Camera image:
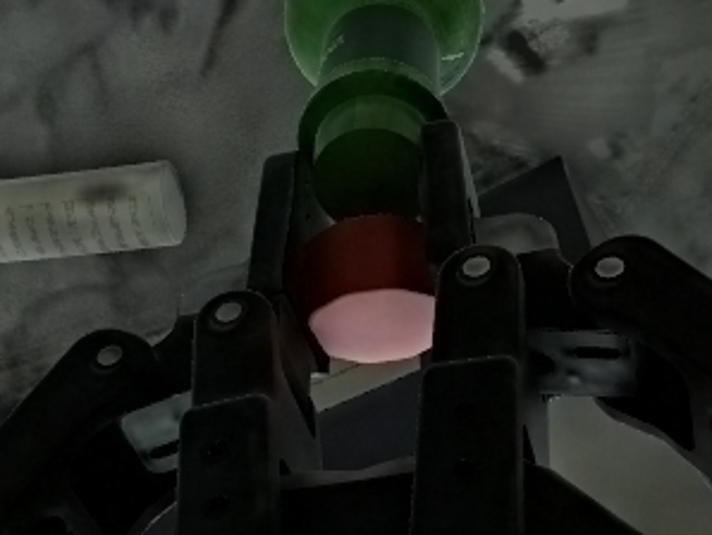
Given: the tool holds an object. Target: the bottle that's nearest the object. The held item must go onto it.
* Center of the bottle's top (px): (372, 182)
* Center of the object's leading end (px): (374, 255)
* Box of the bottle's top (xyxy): [311, 128, 433, 234]
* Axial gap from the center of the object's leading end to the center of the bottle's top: 6.6 mm
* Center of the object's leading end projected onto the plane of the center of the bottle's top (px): (375, 234)
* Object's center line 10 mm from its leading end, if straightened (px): (372, 287)
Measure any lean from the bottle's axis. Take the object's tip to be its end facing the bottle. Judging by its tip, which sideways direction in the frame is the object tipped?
Left
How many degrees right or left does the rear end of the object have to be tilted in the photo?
7° left.
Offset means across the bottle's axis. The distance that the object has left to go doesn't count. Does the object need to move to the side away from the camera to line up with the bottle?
No
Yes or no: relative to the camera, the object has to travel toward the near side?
Yes
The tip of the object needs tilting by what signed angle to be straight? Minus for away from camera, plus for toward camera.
-23°
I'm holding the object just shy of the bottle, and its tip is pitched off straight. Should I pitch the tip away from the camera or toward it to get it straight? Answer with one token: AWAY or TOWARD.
AWAY
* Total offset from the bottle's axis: 10.3 mm
